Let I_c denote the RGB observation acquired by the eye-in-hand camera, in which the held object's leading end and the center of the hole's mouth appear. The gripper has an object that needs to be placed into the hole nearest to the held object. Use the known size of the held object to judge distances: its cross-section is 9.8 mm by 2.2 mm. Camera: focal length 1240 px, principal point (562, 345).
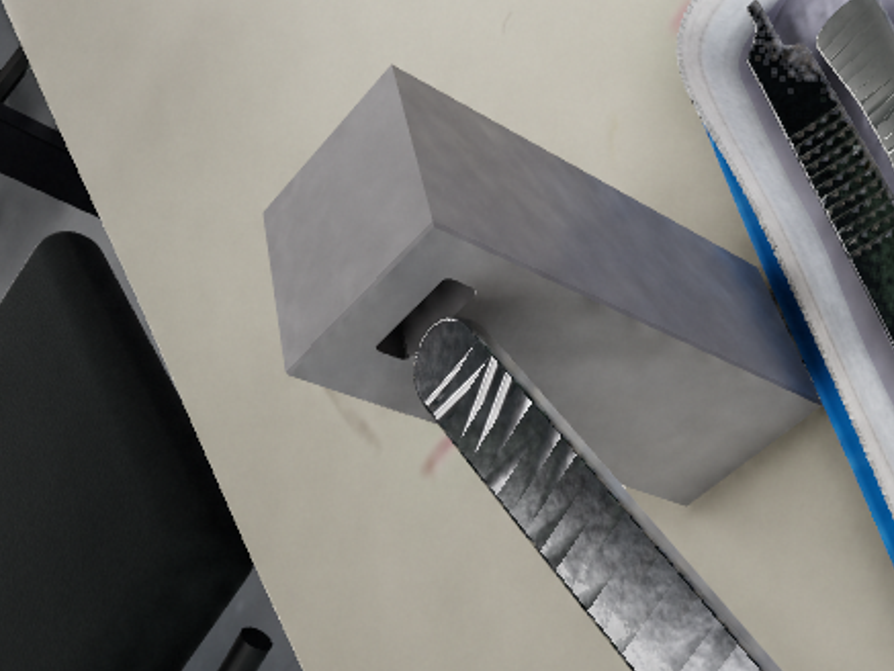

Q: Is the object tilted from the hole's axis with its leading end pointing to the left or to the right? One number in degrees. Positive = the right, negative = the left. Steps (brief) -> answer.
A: Leading end at (429, 337)
30 mm back along its center line: (594, 536)
If it were straight, that would be at (492, 601)
The difference has a component of 113.2 px to the right
At about 11.78 px/mm, that's 113.2 / 11.78 = 9.6 mm
Its tail end leans asin(9.6 / 30) = 19° that way, so its leading end points to the left
So: -19
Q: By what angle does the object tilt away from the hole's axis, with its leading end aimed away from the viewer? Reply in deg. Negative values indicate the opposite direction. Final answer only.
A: +7
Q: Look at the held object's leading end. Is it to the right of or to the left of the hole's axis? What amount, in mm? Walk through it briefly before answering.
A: Leading end at (429, 337), hole at (425, 320)
Gap along the axis ≈ 2.2 mm
Pushed straight in, it lands at (425, 321)
Its miss has a component of 0.9 px to the left
Scale that way ≈ 9.95 px/mm
Offset = 0.9 / 9.95 = 0.1 mm
So: left, 0.1 mm
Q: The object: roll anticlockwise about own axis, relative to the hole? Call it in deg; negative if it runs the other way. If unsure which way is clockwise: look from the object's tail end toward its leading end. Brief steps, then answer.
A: Across its leading end, its midline runs from (412, 365) to (445, 309)
Matched to the hole, that would run from (411, 365) to (446, 310)
So it's rolled about 2° anticlockwise
So: +2
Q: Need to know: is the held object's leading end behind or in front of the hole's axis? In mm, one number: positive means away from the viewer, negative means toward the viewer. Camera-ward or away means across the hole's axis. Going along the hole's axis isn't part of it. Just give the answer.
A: +0.1
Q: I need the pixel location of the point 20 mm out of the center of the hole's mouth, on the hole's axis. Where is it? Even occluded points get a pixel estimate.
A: (465, 482)
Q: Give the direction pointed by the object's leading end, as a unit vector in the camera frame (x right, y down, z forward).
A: [-0.53, -0.56, 0.63]
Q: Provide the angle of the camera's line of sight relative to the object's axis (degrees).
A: 47°
